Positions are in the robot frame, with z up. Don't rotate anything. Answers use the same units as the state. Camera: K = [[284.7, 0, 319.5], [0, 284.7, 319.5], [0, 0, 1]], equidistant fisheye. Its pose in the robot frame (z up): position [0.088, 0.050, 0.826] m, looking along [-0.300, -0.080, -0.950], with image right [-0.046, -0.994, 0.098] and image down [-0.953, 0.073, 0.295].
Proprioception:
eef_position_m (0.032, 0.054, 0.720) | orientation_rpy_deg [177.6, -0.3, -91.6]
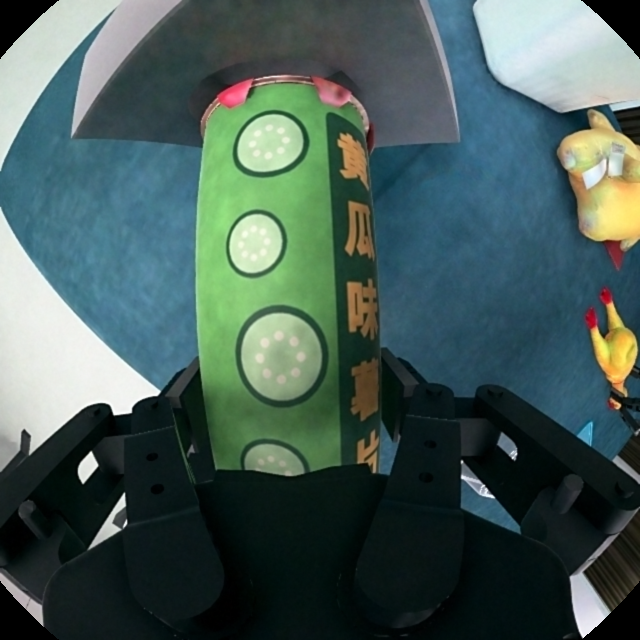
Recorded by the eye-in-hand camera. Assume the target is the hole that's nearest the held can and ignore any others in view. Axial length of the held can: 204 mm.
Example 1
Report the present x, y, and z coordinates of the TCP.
(0.032, 0.054, 0.720)
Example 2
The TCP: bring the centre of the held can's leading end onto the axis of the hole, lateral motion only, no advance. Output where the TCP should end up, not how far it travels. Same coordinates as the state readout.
(0.032, 0.058, 0.724)
